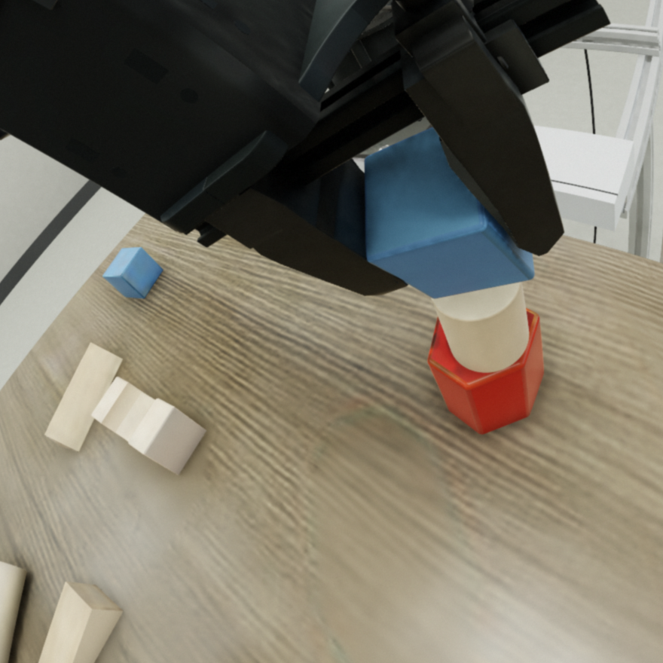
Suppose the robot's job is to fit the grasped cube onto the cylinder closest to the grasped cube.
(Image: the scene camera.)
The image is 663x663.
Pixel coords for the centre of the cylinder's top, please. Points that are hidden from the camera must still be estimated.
(474, 280)
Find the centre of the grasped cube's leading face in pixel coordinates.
(477, 238)
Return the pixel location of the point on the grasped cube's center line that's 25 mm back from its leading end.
(428, 195)
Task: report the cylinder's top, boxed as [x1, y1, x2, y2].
[428, 245, 520, 319]
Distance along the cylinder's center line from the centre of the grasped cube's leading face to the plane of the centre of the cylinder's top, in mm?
22.0 mm
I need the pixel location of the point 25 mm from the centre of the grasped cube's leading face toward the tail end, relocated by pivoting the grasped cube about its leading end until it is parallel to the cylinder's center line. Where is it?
(453, 160)
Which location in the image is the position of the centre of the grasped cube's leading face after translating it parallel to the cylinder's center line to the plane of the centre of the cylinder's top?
(492, 293)
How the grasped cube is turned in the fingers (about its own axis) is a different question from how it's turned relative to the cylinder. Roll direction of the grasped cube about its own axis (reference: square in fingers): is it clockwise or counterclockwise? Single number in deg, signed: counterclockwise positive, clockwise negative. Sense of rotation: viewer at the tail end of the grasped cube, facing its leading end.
-6.1
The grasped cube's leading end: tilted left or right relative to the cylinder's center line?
right
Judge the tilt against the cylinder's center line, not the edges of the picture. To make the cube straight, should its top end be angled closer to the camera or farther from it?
It should be angled farther from the camera.
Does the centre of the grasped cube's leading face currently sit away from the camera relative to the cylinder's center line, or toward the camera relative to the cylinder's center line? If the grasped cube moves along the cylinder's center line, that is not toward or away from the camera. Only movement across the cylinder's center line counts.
toward
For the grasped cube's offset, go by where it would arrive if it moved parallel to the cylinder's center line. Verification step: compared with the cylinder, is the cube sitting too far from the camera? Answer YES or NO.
NO
